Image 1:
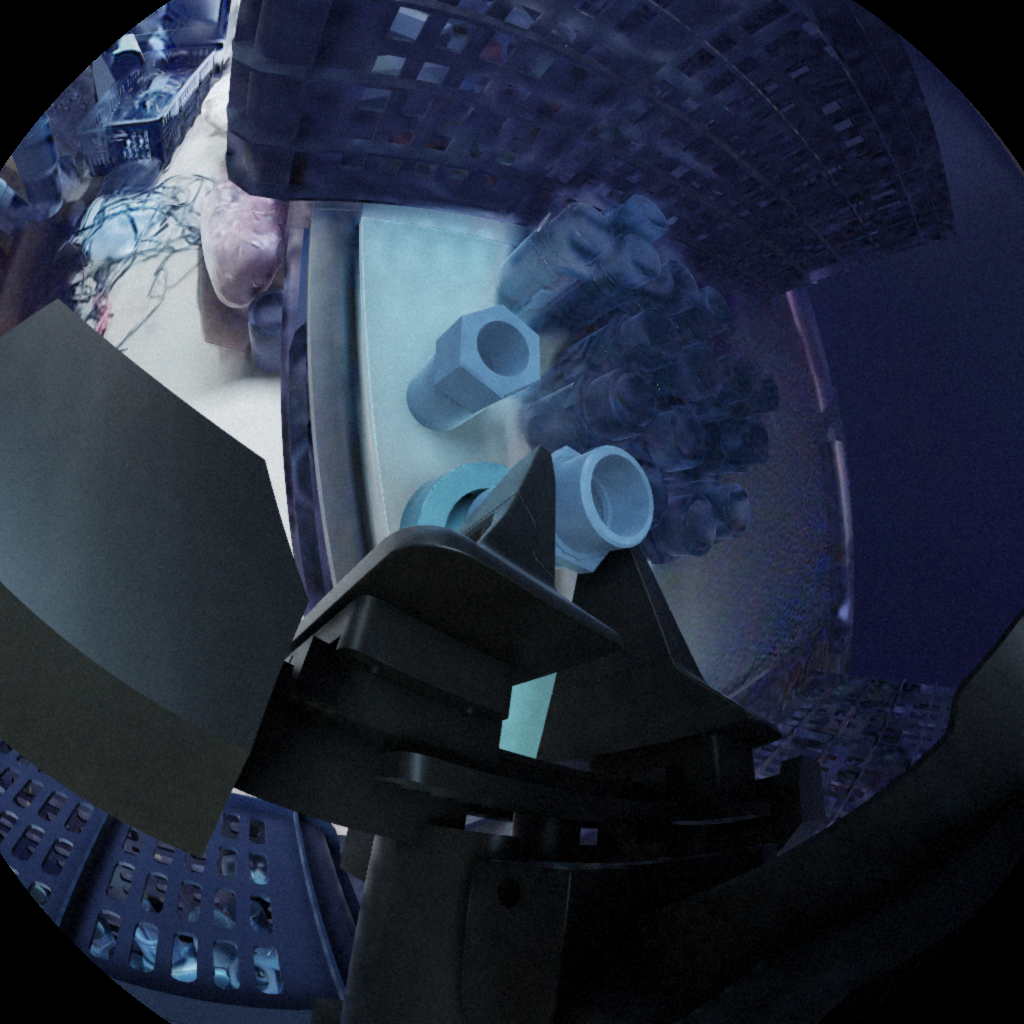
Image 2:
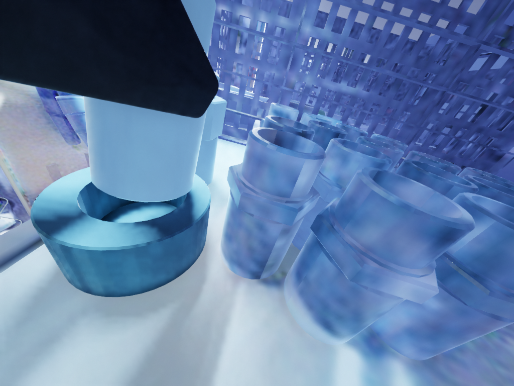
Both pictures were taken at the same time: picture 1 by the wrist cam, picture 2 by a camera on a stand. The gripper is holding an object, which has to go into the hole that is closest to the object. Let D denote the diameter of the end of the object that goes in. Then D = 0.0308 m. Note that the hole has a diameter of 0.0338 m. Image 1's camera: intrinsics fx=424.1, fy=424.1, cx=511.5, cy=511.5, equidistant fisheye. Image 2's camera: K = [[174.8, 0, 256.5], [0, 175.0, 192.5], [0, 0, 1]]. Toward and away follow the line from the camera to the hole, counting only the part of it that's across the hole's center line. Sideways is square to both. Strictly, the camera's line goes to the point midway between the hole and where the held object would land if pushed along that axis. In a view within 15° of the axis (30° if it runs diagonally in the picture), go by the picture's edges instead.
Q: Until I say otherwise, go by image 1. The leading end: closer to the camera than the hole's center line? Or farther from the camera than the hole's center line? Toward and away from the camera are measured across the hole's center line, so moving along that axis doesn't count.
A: Farther

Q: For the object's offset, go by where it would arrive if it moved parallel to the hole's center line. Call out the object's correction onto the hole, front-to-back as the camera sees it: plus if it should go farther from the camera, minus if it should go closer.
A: -3.3 mm

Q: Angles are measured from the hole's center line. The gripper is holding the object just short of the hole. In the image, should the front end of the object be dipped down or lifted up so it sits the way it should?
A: up

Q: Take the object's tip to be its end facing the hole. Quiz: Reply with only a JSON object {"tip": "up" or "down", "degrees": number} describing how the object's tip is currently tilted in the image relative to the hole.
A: {"tip": "down", "degrees": 8}

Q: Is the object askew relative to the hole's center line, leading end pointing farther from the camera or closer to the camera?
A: Closer

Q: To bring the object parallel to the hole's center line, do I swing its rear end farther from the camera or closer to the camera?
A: Closer
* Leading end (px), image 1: (504, 531)
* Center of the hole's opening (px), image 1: (489, 535)
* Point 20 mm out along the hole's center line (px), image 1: (517, 534)
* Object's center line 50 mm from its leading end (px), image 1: (605, 500)
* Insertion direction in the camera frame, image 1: [-0.49, 0.06, 0.87]
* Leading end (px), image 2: (148, 180)
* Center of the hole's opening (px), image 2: (139, 191)
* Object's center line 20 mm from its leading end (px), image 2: (152, 125)
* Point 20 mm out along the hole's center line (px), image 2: (131, 139)
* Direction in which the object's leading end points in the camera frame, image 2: [-0.32, 0.85, 0.42]
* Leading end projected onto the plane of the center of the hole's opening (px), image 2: (149, 192)
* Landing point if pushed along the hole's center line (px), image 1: (497, 531)
